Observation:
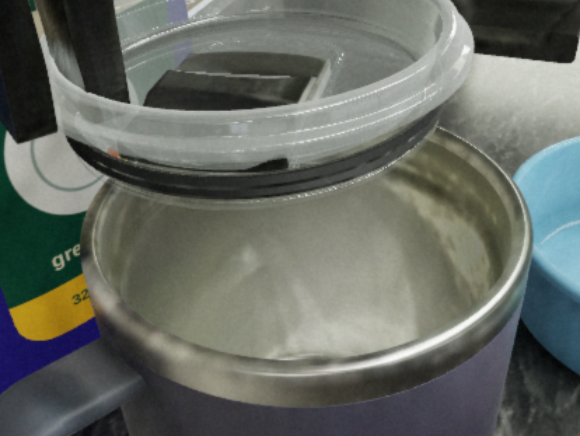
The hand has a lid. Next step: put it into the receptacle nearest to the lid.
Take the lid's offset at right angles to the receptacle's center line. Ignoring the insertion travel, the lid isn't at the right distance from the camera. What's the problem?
It's too far from the camera.
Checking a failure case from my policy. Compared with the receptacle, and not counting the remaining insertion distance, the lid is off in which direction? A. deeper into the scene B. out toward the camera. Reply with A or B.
A
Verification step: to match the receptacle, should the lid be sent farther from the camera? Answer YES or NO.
NO
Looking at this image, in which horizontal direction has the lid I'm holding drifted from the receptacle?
To the left.
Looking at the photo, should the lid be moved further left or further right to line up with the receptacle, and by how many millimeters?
Further right, 8.8 mm
